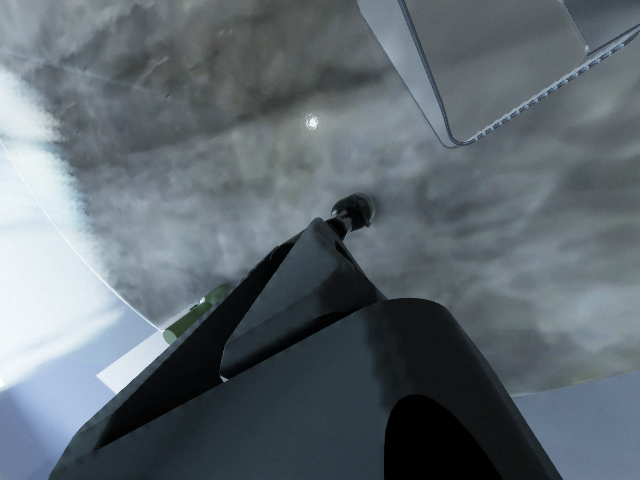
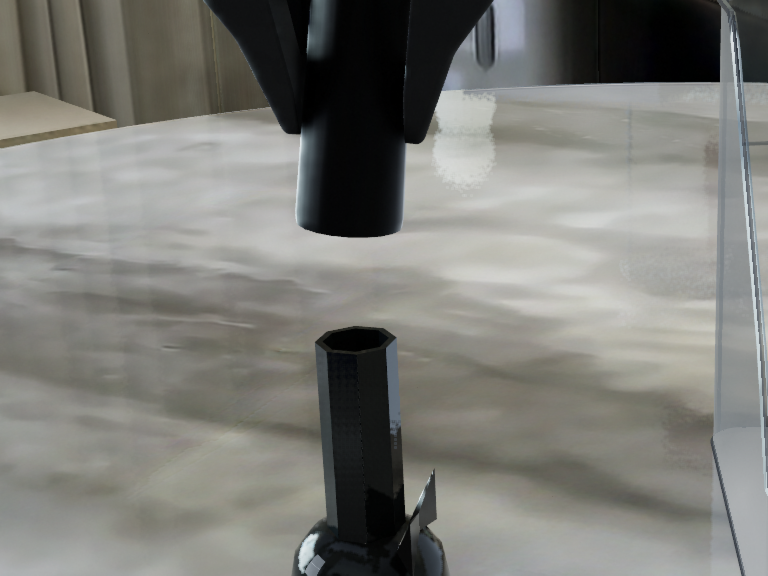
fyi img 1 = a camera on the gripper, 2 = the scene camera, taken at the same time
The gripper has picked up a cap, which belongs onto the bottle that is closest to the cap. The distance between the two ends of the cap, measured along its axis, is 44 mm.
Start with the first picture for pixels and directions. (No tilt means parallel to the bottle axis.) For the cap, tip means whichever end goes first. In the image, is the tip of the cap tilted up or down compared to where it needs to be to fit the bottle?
down
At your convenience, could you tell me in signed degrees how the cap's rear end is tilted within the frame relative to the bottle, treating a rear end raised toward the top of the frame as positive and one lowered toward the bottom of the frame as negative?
+5°
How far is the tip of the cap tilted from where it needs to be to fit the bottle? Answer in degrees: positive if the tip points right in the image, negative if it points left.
-4°
